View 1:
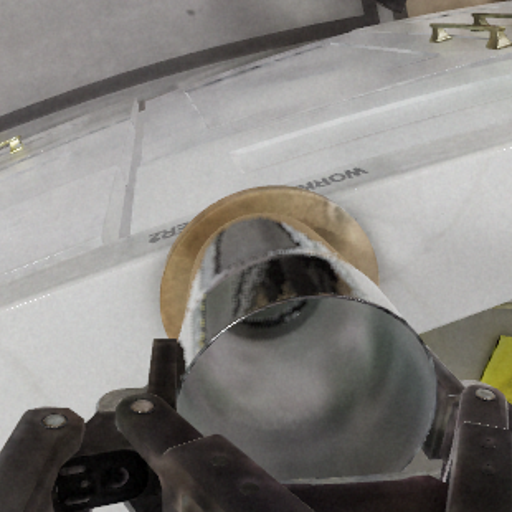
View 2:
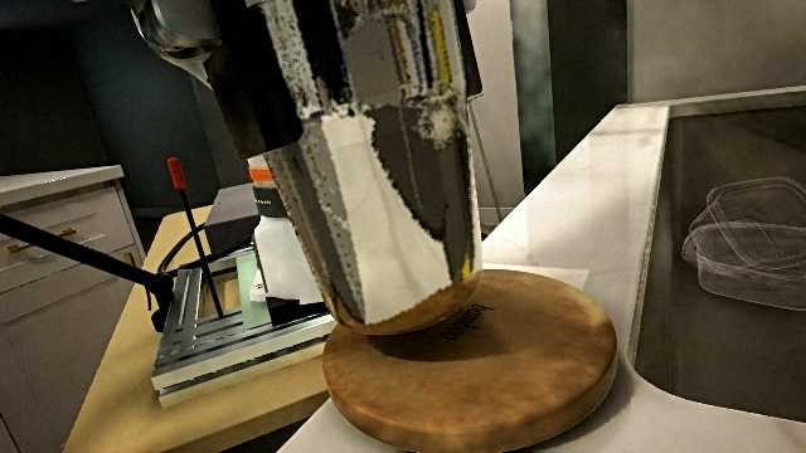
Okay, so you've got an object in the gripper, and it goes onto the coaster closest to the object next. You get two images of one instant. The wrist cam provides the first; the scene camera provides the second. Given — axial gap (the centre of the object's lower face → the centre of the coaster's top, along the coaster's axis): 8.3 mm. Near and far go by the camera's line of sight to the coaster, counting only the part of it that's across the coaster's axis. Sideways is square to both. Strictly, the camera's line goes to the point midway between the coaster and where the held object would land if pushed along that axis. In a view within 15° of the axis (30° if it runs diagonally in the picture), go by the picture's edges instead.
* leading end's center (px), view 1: (260, 275)
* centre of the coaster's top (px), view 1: (273, 300)
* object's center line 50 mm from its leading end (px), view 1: (280, 330)
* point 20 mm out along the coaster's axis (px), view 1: (283, 323)
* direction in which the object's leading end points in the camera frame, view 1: [-0.01, -0.41, 0.91]
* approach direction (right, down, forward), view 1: [-0.06, -0.47, 0.88]
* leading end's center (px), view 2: (409, 301)
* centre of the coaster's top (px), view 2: (461, 324)
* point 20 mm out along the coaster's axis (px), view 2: (453, 272)
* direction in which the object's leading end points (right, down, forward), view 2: [0.24, 0.93, 0.27]
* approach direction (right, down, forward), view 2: [0.16, 0.94, 0.29]
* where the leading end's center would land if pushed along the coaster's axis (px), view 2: (412, 322)
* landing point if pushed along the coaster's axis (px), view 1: (256, 267)
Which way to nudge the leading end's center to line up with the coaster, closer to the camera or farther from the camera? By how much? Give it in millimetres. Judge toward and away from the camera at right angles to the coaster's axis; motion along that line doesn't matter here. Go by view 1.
farther, 17.9 mm
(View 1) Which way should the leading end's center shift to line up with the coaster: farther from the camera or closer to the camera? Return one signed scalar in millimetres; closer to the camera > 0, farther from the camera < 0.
-17.9
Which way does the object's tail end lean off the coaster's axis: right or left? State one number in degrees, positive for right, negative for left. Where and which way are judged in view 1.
-1.1
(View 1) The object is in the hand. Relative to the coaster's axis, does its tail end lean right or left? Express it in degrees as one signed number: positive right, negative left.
-1.1
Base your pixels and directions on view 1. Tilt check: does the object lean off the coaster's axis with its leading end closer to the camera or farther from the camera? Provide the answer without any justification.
farther
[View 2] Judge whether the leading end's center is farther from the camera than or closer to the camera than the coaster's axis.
farther
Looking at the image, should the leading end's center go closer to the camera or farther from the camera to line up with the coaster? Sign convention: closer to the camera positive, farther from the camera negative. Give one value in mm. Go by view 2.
6.5
